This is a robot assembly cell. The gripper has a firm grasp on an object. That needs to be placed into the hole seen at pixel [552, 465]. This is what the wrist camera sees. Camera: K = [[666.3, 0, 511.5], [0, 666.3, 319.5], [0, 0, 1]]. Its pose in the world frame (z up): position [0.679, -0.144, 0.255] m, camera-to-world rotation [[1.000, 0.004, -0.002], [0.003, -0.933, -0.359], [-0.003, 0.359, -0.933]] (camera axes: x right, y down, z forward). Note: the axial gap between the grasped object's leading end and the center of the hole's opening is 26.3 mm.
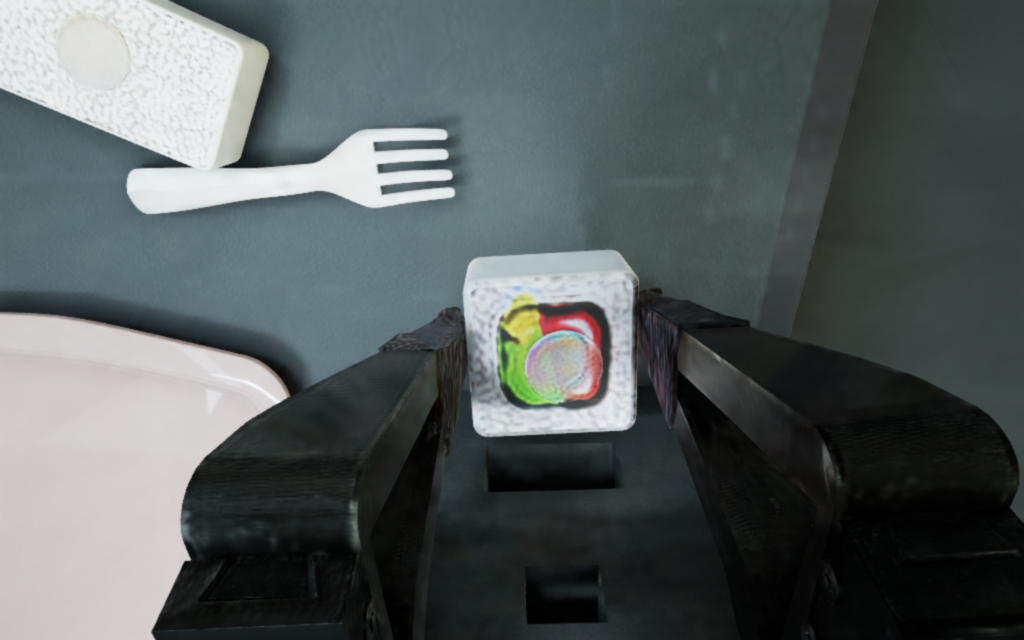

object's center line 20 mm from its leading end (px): (550,338)
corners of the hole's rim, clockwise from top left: (486,445), (614,442), (627,488), (482,492)
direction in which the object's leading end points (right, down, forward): [0.04, 0.95, 0.31]
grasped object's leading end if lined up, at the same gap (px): (551,382)
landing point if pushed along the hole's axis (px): (553,505)

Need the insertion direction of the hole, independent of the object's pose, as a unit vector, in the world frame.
[0.04, -1.00, 0.00]

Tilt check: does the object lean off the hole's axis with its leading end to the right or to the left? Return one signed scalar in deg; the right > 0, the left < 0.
1

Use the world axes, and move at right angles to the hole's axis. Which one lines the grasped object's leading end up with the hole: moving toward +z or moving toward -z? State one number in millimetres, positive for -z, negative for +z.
18.2

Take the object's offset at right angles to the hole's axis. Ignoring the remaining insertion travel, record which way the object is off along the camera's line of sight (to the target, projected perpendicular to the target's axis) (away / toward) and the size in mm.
Toward, 18.2 mm

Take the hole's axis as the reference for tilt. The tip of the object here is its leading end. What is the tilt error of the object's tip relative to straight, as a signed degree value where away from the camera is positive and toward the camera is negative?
-3°

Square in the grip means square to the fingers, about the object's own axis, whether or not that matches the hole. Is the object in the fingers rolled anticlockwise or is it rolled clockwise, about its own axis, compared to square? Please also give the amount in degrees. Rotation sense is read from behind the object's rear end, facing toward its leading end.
anticlockwise, 1°
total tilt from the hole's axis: 3°
